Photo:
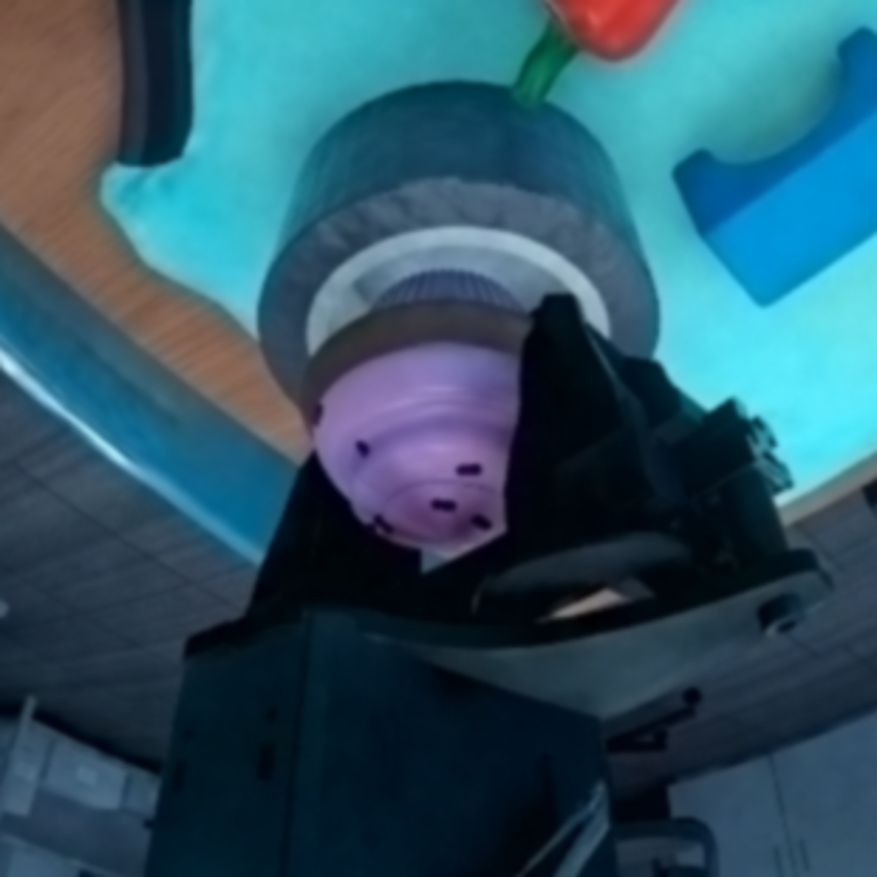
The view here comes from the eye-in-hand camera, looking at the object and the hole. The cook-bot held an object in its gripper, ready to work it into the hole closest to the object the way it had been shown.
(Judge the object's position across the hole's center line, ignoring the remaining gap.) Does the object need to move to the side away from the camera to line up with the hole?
Yes

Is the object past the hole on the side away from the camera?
No

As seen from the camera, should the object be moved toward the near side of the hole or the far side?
far

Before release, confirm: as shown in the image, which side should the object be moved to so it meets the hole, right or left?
Right
